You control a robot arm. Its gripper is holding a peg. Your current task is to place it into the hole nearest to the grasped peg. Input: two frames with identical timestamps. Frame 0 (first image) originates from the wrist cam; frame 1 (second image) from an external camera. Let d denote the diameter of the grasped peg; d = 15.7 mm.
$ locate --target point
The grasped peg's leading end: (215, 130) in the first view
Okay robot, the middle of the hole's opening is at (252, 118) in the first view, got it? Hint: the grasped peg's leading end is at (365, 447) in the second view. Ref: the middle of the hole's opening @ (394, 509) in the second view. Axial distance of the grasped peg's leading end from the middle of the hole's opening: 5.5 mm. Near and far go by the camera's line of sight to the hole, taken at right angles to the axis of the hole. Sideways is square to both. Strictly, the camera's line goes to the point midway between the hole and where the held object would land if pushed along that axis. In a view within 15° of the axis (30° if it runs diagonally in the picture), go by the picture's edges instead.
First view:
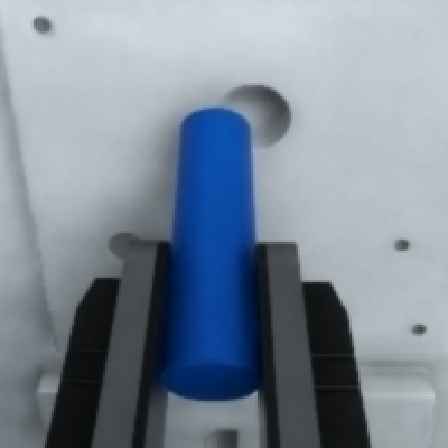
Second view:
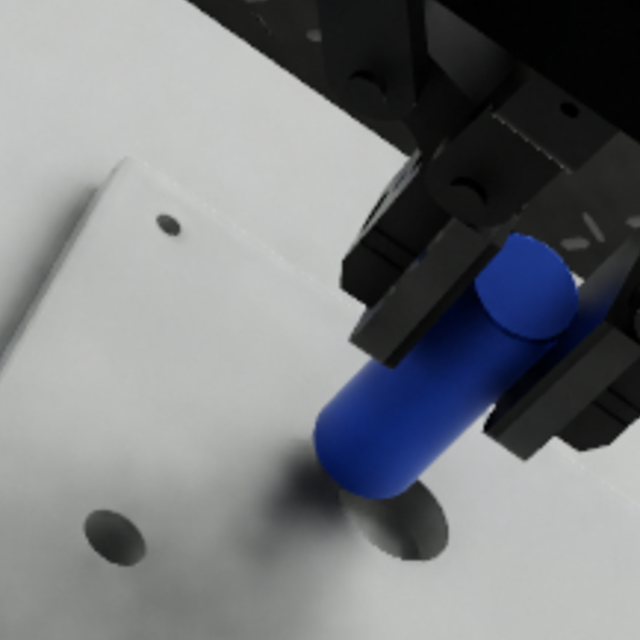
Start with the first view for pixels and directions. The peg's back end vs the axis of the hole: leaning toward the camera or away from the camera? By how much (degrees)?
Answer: Away, 16 degrees
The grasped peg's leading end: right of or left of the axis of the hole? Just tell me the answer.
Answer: Left
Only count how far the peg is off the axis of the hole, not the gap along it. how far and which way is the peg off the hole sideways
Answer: 8 mm left
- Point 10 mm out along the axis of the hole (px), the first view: (254, 144)
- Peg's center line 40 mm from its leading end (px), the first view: (212, 321)
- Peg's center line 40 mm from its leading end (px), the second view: (495, 317)
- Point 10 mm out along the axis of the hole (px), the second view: (432, 465)
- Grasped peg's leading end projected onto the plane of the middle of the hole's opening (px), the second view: (344, 472)
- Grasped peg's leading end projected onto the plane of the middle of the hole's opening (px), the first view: (215, 117)
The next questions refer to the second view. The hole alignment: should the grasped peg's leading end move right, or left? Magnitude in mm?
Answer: Right, 8 mm
